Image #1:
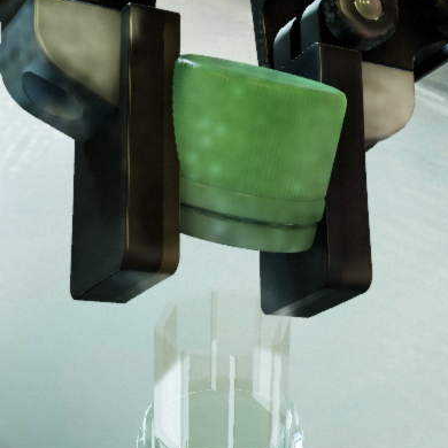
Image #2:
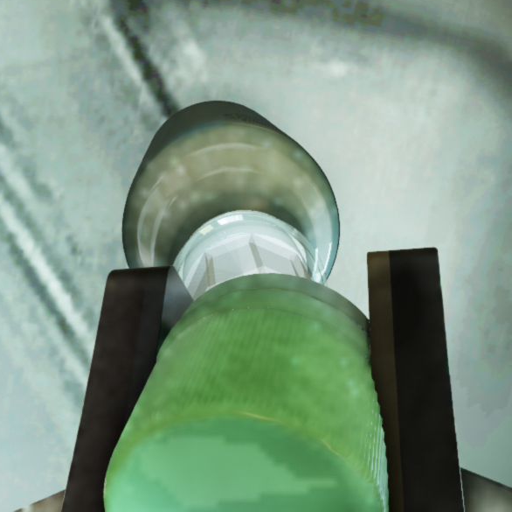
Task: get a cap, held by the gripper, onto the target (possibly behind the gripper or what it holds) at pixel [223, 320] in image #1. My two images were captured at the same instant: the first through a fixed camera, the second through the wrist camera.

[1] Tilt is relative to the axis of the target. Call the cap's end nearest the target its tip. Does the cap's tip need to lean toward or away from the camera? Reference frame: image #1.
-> It needs to lean away from the camera.
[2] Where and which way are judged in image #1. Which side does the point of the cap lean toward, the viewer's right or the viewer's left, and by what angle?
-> The viewer's left, 12°
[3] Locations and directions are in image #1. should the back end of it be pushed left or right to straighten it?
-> left
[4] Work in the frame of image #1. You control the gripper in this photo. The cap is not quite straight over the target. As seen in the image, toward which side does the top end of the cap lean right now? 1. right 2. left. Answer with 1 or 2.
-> 1
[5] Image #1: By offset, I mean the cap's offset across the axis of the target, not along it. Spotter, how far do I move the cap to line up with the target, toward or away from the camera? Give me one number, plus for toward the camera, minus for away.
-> -3.1 mm
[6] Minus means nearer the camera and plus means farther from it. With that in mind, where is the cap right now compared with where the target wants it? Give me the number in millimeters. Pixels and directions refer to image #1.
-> -3.1 mm
